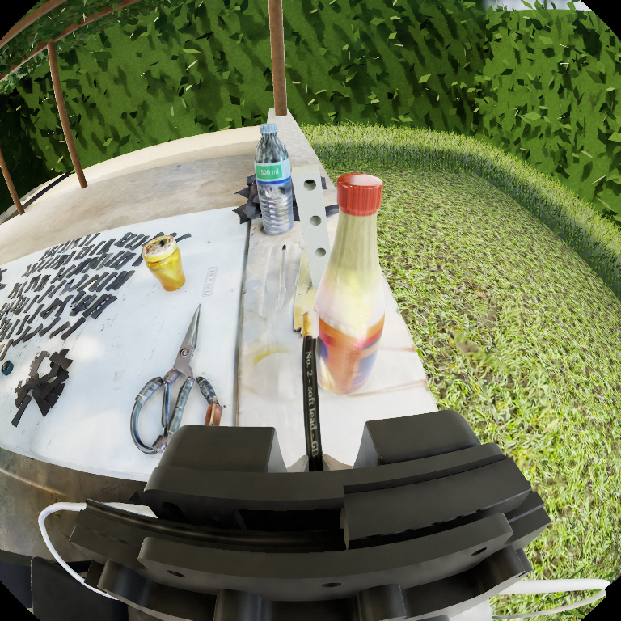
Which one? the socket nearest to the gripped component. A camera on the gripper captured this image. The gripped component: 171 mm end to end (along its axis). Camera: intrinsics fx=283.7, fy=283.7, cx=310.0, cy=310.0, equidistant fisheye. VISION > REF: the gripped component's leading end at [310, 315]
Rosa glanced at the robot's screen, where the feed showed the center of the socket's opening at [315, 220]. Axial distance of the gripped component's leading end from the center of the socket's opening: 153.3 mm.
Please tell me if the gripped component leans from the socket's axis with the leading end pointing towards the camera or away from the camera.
towards
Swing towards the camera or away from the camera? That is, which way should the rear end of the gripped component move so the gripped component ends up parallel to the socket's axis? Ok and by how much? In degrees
towards, 4°
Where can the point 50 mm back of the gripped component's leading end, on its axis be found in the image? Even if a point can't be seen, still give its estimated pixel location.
[313, 374]
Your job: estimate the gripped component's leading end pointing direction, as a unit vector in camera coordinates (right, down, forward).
[-0.03, -0.75, 0.66]
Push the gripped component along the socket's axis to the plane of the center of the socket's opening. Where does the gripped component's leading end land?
[308, 220]
